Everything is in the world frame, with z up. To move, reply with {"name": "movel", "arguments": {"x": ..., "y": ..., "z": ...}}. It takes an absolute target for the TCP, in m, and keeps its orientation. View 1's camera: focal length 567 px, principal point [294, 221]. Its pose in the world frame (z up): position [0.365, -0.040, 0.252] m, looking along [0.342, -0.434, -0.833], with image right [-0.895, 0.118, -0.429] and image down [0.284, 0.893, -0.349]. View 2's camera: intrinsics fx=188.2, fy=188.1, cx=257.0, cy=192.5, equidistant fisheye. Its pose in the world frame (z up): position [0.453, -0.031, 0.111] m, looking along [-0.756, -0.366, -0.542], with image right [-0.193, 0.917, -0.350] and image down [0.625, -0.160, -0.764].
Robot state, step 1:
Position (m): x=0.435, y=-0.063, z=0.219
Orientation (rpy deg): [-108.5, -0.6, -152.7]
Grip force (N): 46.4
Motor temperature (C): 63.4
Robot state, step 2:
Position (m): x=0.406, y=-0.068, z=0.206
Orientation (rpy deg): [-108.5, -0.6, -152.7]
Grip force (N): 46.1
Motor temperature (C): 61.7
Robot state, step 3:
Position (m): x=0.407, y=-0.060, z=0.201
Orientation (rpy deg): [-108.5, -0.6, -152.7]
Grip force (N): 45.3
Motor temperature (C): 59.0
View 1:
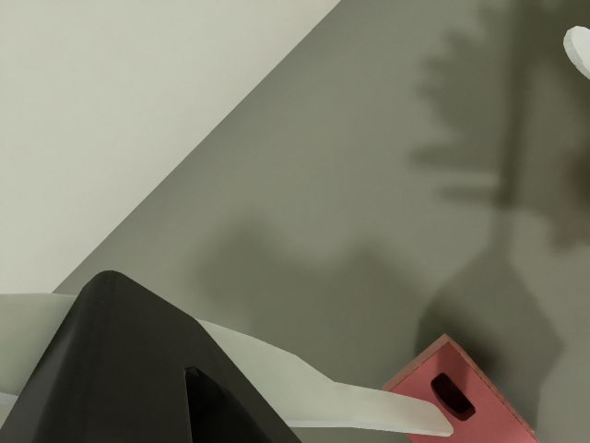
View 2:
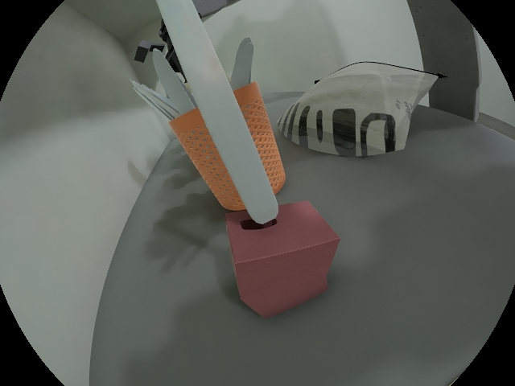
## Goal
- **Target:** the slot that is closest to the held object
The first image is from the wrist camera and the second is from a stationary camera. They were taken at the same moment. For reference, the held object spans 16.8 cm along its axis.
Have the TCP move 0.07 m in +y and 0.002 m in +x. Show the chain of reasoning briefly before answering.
Now at x=0.407, y=-0.060, z=0.201
Move by x=0.002, y=0.070, z=0.000
x: 0.407 + 0.002 = 0.409
y: -0.060 + 0.070 = 0.010
z: 0.201 + 0.000 = 0.201
Answer: {"name": "movel", "arguments": {"x": 0.409, "y": 0.010, "z": 0.201}}
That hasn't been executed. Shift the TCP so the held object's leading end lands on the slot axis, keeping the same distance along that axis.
{"name": "movel", "arguments": {"x": 0.403, "y": -0.064, "z": 0.202}}
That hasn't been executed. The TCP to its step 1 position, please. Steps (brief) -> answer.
Now at x=0.407, y=-0.060, z=0.201
Move by x=0.028, y=-0.003, z=0.018
x: 0.407 + 0.028 = 0.435
y: -0.060 - 0.003 = -0.063
z: 0.201 + 0.018 = 0.219
Answer: {"name": "movel", "arguments": {"x": 0.435, "y": -0.063, "z": 0.219}}
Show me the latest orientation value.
[-108.5, -0.6, -152.7]
